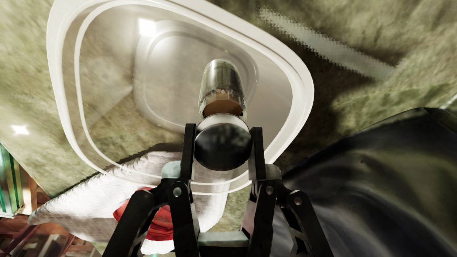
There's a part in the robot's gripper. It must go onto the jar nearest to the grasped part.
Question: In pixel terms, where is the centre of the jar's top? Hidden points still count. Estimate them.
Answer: [223, 119]
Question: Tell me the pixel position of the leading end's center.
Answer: [222, 138]
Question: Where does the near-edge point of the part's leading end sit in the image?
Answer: [220, 112]
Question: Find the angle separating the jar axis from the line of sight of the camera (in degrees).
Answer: 37°
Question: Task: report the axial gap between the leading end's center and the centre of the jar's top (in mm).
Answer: 8 mm
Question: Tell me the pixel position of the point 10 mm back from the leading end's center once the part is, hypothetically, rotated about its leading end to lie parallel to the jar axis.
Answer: [222, 147]
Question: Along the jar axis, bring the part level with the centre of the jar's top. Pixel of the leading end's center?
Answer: [221, 131]
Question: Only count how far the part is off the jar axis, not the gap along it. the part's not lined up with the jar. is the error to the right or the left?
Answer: to the left
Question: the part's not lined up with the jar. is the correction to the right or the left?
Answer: to the right
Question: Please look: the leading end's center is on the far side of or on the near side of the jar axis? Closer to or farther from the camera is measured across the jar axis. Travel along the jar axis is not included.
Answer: Far side
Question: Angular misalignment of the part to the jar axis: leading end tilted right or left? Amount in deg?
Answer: Left, 2°
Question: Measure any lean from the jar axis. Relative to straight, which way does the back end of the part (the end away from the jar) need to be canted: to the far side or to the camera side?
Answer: Far side
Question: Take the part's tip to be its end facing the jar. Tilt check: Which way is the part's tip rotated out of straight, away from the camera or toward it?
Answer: The tip is rotated 9° away from the camera.
